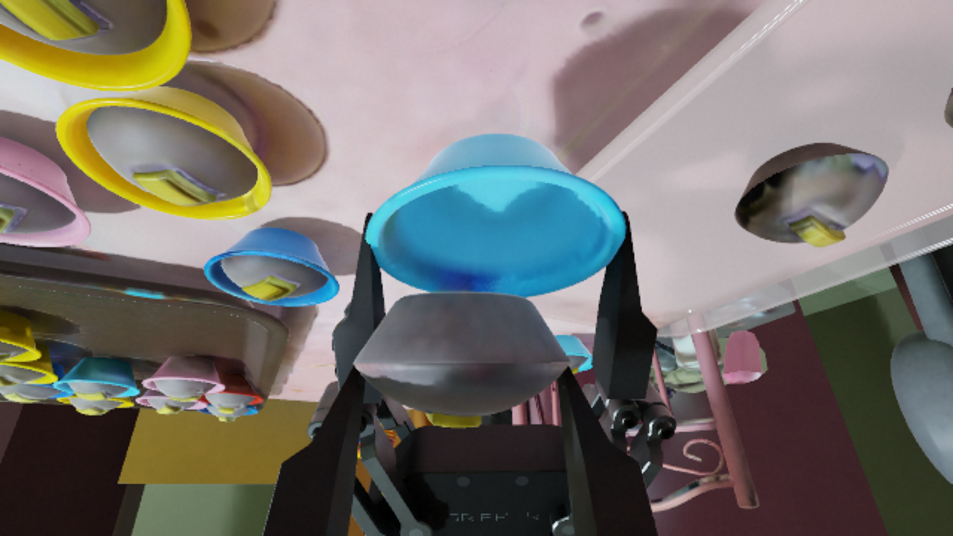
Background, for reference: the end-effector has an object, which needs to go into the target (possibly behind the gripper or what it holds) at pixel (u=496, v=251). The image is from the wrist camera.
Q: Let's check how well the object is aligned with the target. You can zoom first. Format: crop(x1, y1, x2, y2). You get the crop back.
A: crop(180, 46, 670, 536)
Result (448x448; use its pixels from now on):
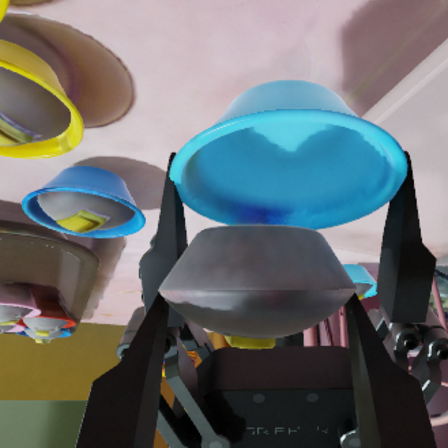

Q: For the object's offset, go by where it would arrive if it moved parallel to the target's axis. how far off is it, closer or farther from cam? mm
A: farther, 7.2 mm

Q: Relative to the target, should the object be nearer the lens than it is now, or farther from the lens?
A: Nearer

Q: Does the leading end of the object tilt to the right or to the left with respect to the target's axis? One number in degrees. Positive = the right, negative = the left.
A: 1

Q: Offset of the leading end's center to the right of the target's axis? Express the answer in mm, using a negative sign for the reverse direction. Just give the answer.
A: -9.9

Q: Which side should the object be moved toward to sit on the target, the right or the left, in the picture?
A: right

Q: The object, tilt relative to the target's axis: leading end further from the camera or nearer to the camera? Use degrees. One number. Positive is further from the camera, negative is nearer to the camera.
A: -16

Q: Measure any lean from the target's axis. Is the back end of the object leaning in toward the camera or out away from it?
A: away

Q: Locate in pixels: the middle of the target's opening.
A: [289, 187]

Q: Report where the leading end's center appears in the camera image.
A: [260, 232]

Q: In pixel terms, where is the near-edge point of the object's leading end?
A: [256, 223]

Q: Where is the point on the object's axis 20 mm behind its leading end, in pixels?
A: [259, 293]

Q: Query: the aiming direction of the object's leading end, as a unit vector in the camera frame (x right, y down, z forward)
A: [0.01, -0.98, 0.19]

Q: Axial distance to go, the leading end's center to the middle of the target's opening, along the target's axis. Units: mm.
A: 12.6 mm

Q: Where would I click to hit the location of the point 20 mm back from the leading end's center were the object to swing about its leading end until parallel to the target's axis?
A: [260, 291]

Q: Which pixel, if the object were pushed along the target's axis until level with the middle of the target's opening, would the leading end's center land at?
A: [260, 198]

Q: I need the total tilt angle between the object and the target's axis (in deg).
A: 16
